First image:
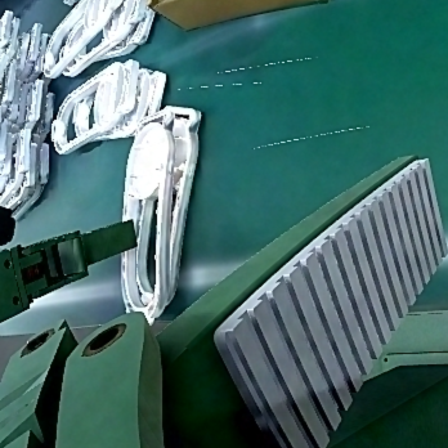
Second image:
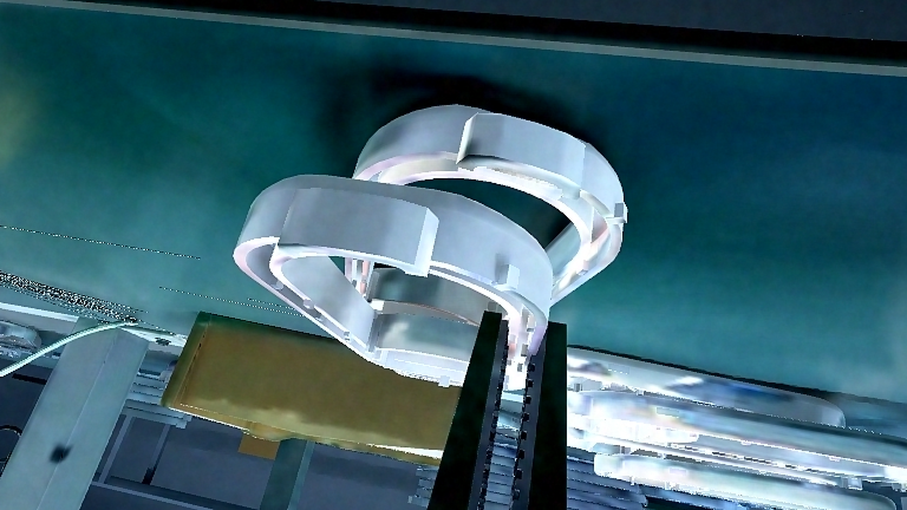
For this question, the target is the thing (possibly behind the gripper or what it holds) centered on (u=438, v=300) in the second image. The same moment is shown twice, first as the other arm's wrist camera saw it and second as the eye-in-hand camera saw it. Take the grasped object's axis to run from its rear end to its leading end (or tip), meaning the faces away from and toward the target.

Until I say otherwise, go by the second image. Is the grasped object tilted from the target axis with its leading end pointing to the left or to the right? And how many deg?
0°

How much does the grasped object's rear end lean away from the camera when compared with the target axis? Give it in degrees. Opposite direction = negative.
4

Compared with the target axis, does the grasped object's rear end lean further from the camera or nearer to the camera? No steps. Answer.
Further

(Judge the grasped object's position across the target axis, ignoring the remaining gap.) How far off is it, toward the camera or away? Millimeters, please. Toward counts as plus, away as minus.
+11 mm

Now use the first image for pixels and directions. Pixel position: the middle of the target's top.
(157, 206)

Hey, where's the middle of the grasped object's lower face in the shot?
(152, 220)

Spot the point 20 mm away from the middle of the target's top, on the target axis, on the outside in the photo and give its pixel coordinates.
(140, 205)

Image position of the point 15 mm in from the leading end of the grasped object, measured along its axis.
(139, 218)

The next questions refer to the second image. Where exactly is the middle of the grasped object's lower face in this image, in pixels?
(434, 304)

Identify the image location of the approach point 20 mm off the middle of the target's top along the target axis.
(425, 359)

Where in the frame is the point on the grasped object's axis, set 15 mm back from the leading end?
(424, 353)

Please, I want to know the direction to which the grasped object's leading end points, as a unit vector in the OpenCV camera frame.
[0.19, -0.92, 0.34]

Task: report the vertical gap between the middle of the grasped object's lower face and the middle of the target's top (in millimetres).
5 mm

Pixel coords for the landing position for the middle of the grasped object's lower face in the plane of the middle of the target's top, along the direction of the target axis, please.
(438, 288)

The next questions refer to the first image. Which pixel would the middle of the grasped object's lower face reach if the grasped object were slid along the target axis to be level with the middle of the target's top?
(157, 220)

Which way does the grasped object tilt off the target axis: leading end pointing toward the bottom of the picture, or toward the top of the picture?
Down
